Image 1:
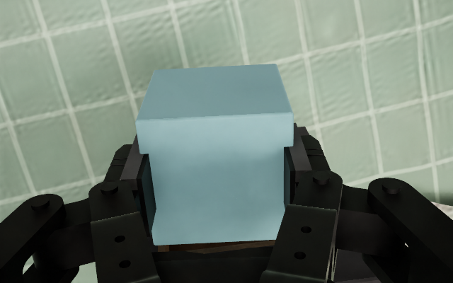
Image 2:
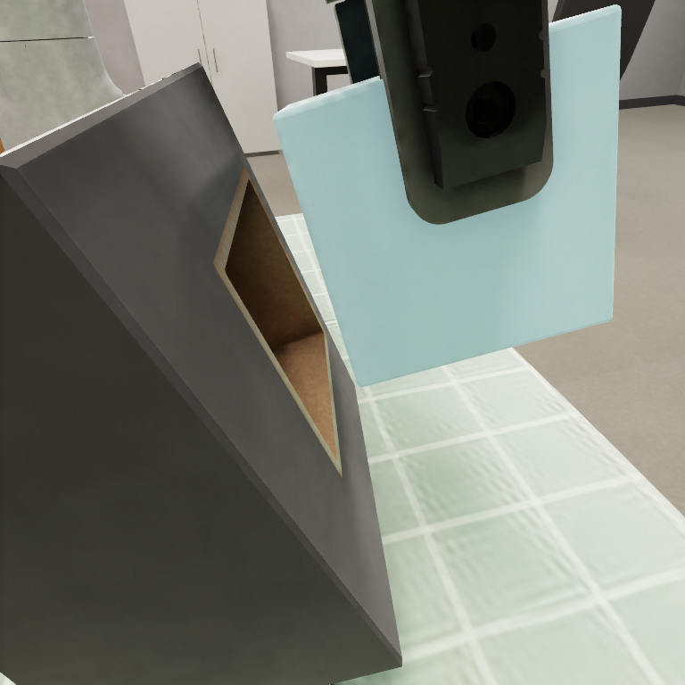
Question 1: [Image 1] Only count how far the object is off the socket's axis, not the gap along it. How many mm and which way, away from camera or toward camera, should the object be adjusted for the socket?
15.6 mm away from the camera.
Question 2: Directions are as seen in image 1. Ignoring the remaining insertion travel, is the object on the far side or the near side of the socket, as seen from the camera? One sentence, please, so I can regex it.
It is on the near side.
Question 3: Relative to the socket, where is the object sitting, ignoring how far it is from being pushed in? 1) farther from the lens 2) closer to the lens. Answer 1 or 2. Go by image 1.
2
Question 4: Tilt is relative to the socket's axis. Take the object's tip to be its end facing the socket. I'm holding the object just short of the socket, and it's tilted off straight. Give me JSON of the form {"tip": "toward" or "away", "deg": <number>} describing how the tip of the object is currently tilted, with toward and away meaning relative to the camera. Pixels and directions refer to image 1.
{"tip": "toward", "deg": 5}
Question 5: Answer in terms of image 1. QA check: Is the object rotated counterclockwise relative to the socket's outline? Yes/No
No
